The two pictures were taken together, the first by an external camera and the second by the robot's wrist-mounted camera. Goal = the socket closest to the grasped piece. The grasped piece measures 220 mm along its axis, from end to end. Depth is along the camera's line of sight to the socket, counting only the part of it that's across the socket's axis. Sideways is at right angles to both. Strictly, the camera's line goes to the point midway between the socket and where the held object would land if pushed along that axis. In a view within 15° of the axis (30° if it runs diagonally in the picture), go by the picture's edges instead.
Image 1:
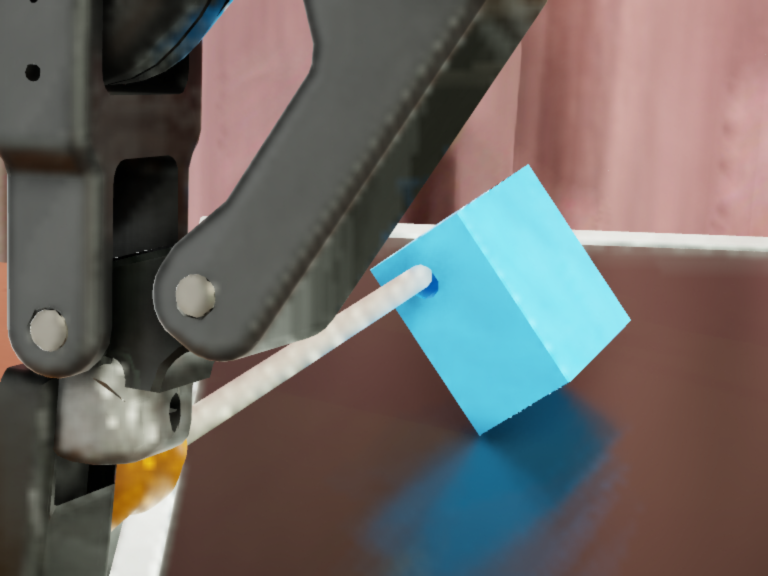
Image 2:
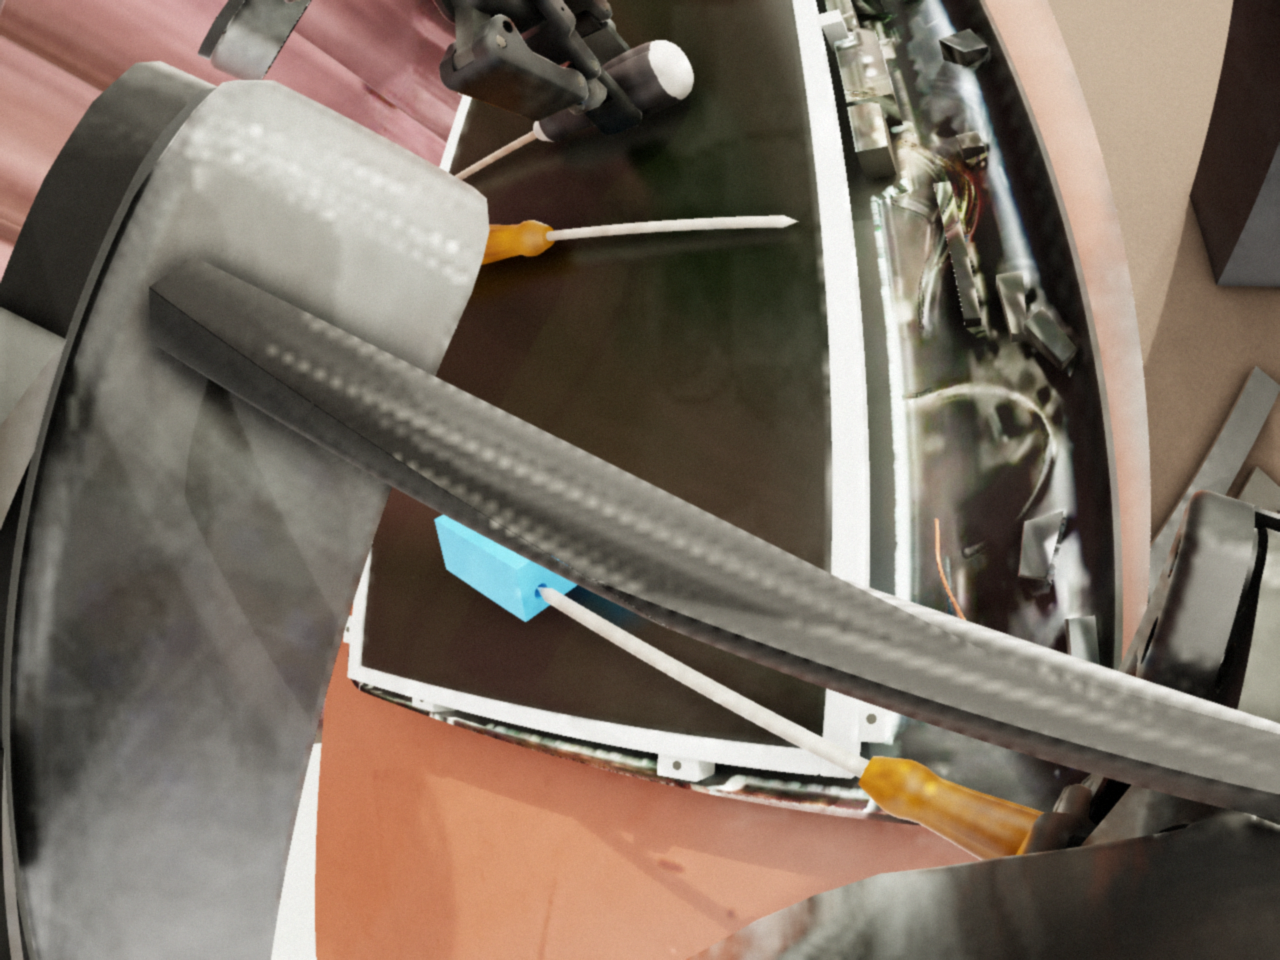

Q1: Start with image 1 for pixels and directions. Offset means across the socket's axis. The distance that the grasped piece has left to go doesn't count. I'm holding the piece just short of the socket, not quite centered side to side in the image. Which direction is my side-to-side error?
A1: Rightward.
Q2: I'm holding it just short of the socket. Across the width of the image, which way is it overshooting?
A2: To the right.
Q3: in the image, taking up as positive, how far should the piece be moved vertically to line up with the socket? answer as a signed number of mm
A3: -3 mm
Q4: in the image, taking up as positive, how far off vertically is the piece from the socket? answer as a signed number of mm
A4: +3 mm
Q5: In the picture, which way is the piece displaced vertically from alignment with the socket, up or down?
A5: Up
